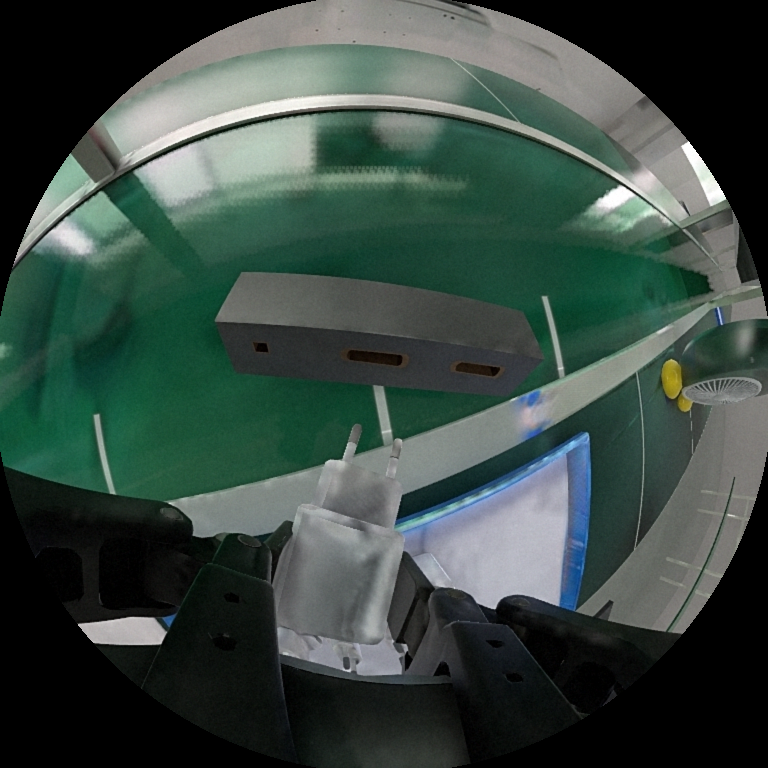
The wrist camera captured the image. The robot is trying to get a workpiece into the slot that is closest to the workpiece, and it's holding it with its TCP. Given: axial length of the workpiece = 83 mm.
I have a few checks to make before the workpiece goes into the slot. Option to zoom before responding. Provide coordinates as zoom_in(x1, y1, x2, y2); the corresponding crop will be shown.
zoom_in(210, 220, 590, 600)
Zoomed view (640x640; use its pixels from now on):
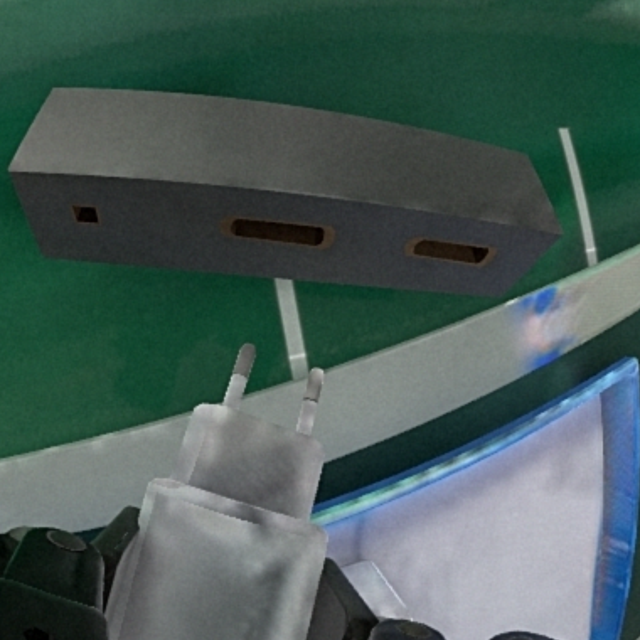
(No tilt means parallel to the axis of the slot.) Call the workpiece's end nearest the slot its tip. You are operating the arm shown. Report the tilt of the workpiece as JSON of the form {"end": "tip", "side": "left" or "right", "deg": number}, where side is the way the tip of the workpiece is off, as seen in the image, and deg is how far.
{"end": "tip", "side": "right", "deg": 15.0}
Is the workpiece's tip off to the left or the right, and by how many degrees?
The right, 15.0°
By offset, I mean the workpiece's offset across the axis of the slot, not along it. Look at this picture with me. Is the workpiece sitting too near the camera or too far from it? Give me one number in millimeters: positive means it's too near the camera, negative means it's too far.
-6.6 mm
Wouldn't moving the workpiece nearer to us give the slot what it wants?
Yes
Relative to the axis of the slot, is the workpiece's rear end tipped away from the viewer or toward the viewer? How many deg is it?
Toward, 2.3°
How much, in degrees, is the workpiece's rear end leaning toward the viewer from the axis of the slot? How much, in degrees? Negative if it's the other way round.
+2.3
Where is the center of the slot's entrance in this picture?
(278, 231)
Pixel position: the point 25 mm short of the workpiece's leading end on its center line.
(257, 450)
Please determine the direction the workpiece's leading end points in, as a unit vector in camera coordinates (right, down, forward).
[0.24, -0.79, 0.56]
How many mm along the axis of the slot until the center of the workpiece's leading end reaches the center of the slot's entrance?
34.8 mm
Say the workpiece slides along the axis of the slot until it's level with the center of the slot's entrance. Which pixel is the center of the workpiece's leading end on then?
(283, 245)
